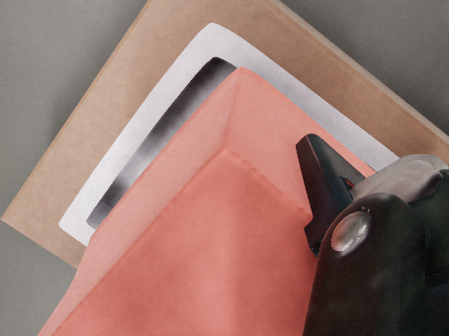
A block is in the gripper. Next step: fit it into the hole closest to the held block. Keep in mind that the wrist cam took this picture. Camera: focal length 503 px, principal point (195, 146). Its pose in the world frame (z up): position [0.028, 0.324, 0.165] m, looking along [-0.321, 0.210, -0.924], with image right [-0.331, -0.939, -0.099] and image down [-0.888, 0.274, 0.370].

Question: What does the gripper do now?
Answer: Swing the block's back end 5° to the far side, pivoting on its leading end. Twist it 3° counterclockwise, as seen from its back end. Shift the block 4.8 mm left. Then slide it straight in.
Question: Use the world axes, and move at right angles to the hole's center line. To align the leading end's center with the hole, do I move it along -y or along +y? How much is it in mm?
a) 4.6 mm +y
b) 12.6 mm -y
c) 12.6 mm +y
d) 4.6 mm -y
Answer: a
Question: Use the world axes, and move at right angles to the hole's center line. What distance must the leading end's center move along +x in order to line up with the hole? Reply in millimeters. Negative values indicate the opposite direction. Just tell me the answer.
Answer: 1.3
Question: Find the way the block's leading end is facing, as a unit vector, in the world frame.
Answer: [-0.08, 0.01, -1.00]
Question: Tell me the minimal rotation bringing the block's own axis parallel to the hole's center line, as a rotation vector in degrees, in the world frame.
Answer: [-1, -5, 0]
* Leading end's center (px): (247, 226)
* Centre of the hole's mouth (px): (230, 205)
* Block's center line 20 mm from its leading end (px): (245, 265)
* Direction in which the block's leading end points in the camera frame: [0.11, -0.29, 0.95]
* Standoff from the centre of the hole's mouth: 11.7 mm
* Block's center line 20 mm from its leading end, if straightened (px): (246, 271)
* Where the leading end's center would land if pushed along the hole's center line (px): (247, 204)
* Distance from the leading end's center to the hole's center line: 4.8 mm
